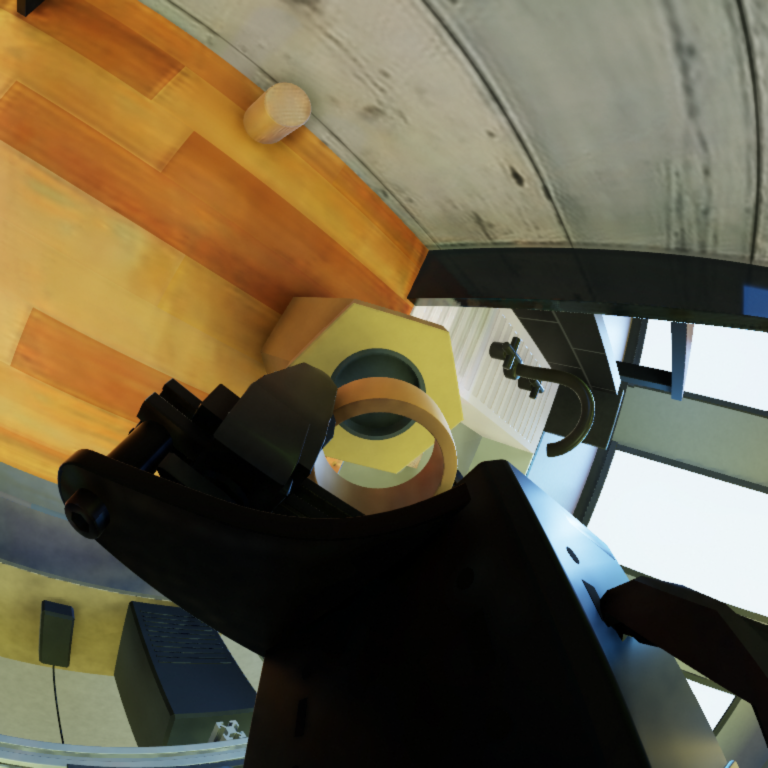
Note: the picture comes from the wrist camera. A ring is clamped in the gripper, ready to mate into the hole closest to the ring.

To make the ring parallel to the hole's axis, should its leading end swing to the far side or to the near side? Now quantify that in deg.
0°

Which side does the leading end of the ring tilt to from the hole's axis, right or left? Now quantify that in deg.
1° right

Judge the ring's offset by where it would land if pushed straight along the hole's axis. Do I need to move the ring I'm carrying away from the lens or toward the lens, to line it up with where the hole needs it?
I need to move it away from the lens.

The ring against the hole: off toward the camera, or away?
toward the camera
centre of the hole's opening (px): [376, 396]
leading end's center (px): [378, 442]
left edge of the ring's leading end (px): [309, 445]
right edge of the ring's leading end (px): [447, 438]
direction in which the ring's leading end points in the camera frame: [-0.03, -0.35, 0.94]
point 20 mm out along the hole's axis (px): [377, 414]
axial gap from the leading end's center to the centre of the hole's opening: 69 mm
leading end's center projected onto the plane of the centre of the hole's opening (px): [374, 369]
